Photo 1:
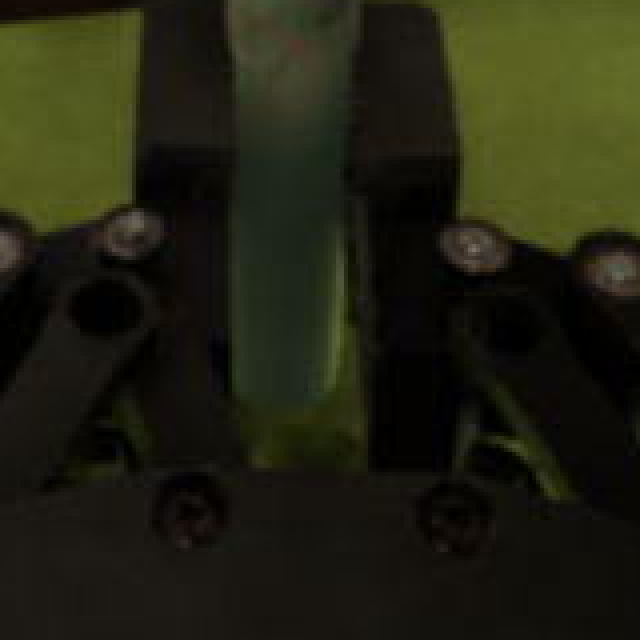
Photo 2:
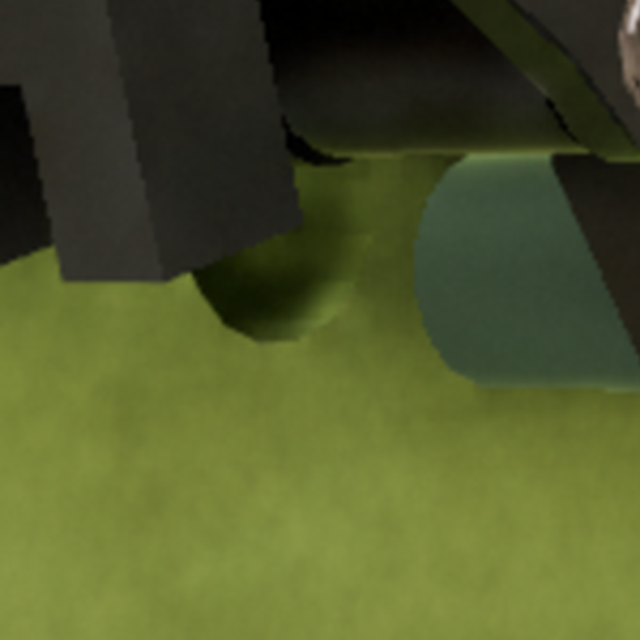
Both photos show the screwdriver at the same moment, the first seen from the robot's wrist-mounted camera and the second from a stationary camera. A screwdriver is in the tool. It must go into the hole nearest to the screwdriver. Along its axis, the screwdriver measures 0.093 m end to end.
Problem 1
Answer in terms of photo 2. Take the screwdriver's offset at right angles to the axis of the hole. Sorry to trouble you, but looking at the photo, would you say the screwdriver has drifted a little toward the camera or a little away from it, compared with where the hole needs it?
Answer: away
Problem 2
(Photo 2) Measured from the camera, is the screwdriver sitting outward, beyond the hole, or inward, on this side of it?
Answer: Outward
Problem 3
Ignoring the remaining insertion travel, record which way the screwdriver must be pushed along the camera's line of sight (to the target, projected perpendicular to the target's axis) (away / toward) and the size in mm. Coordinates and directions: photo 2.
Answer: Toward, 5.3 mm
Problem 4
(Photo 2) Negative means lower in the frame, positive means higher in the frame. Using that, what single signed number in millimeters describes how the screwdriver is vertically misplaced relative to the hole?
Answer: -2.7 mm
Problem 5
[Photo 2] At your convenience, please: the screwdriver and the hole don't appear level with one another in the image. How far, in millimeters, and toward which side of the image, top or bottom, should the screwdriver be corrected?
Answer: Toward the top, 2.7 mm
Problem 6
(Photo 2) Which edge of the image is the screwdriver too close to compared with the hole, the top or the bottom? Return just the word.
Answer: bottom
